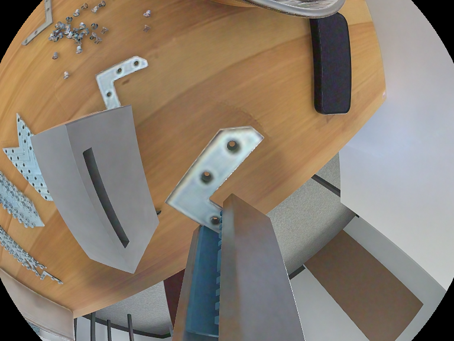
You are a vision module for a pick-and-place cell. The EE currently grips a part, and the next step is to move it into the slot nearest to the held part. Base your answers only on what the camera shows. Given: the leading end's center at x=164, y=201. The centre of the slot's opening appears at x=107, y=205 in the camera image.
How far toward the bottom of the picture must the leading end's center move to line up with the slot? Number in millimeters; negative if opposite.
4
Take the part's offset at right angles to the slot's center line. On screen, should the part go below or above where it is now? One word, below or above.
below
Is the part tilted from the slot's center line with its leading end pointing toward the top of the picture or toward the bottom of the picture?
down
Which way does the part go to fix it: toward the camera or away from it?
Toward the camera, 7 mm.
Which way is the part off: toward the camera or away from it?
Away from the camera, 7 mm.
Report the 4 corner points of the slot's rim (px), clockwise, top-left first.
x=82, y=152, x=91, y=147, x=129, y=241, x=125, y=248
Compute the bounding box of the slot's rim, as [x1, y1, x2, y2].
[82, 147, 129, 248]
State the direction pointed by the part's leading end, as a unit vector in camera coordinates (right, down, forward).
[-0.99, 0.09, 0.07]
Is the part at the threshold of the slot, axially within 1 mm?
no
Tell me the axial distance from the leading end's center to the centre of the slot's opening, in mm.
27
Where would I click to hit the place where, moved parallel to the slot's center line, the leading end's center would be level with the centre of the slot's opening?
x=116, y=197
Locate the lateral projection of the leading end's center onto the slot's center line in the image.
x=157, y=211
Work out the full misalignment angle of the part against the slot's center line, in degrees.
5.2
